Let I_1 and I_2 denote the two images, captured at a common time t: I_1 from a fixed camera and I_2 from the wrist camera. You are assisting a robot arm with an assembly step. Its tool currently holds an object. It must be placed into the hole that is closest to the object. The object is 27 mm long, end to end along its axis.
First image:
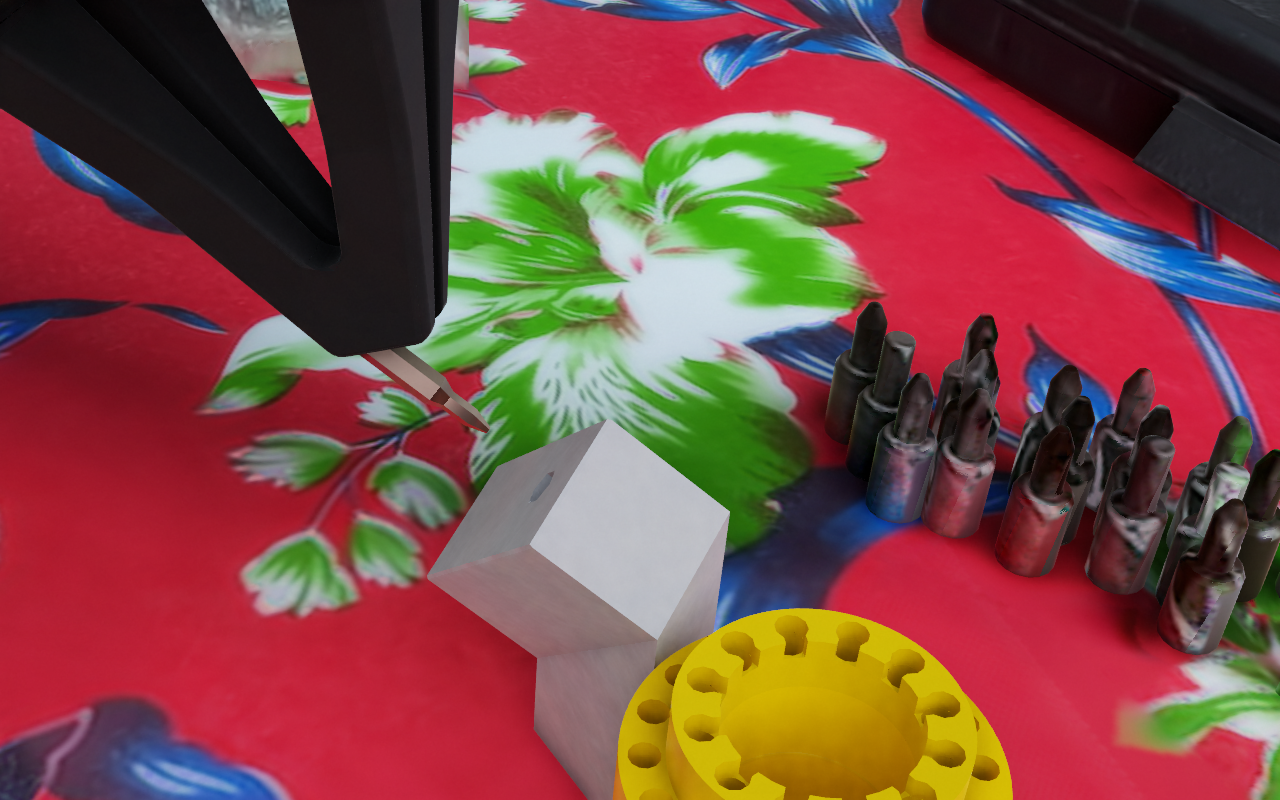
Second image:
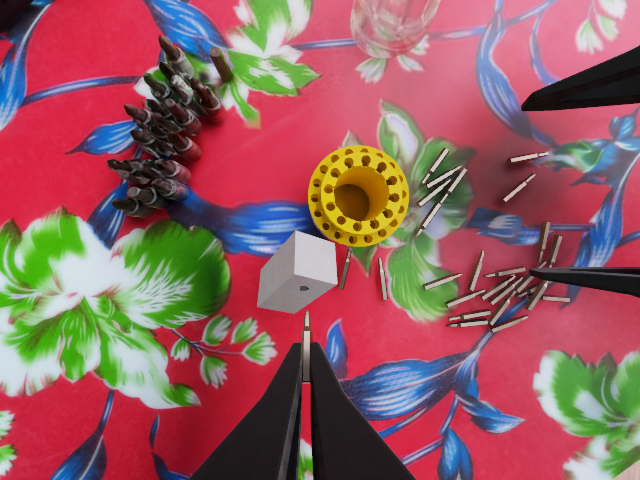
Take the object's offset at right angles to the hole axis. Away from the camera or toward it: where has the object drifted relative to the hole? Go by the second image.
Toward it

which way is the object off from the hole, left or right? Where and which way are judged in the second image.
right

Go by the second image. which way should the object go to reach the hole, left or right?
left
